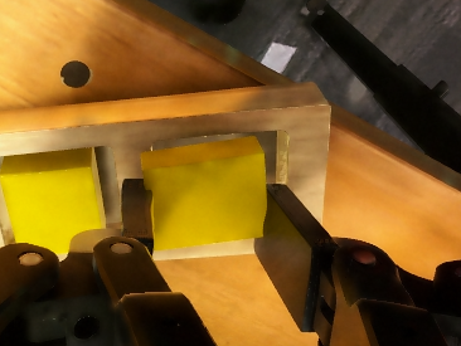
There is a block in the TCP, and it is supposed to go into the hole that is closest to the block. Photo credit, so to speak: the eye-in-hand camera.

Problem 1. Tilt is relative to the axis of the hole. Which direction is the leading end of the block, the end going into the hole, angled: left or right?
left

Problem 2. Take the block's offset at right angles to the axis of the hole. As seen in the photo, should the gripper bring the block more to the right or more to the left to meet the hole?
It should bring it more to the right.

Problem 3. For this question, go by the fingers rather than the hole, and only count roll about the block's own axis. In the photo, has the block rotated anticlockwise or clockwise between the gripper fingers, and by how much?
It has rotated 12° anticlockwise between the fingers.

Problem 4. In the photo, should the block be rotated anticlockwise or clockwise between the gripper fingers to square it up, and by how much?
It should be rotated 12° clockwise between the fingers.

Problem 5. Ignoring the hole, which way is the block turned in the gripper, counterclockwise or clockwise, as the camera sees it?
It's turned counterclockwise in the gripper.

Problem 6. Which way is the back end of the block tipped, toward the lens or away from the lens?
Toward the lens

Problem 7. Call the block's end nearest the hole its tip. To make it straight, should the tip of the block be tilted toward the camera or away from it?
The tip should be tilted 5° toward the camera.

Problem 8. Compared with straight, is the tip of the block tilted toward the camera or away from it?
The tip is tilted 5° away from the camera.

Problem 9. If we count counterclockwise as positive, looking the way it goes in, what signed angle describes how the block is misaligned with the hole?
3°

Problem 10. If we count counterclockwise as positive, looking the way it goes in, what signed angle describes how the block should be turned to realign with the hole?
-3°

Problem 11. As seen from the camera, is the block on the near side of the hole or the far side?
near

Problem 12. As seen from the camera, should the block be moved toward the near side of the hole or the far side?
far

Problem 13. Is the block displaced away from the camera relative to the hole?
No
